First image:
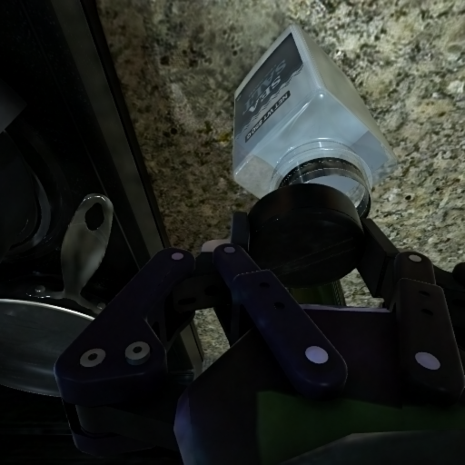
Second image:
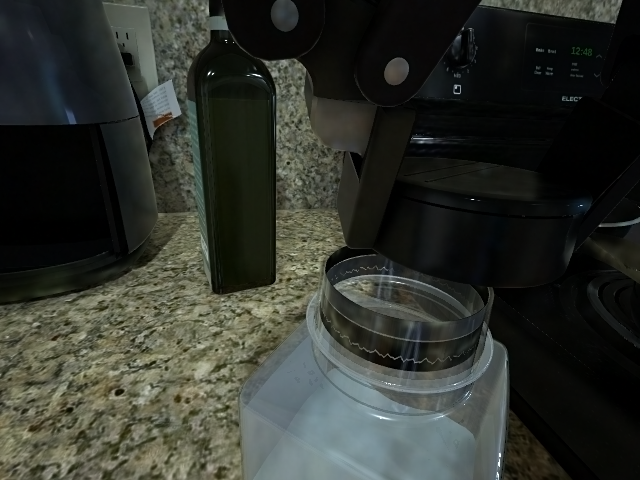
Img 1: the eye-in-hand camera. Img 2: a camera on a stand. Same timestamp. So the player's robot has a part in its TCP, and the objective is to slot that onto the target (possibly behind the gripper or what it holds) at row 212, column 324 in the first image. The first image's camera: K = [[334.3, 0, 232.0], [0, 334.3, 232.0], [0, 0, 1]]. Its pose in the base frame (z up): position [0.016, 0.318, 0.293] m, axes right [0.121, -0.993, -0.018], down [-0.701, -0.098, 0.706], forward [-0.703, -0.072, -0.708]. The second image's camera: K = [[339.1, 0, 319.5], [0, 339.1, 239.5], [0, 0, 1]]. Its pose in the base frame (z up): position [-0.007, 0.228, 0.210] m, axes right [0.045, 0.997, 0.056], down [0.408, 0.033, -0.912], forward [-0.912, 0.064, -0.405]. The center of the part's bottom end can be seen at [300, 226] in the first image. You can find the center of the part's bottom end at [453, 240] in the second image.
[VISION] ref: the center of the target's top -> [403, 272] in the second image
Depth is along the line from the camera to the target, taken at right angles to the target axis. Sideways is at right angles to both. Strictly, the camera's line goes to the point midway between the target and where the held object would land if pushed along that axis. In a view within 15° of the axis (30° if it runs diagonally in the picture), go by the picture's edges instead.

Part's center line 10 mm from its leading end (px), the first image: [302, 240]
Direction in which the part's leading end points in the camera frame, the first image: [0.03, -0.72, 0.69]
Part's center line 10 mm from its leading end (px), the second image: [460, 206]
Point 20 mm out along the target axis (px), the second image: [415, 207]
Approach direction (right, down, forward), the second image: [-0.06, 0.91, 0.41]
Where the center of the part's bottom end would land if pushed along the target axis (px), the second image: [446, 270]
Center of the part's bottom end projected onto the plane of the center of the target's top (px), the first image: [297, 212]
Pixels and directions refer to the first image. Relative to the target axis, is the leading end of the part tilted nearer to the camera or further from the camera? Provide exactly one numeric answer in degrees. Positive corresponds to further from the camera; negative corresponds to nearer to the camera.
-1
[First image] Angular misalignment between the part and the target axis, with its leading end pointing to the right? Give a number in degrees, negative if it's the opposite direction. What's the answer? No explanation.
1
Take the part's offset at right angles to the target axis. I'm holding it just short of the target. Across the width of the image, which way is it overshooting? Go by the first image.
To the left.
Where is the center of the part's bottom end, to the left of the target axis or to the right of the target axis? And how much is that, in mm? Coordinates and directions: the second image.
Right, 11.6 mm
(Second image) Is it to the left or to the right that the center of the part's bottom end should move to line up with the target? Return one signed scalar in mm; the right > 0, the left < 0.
-11.6
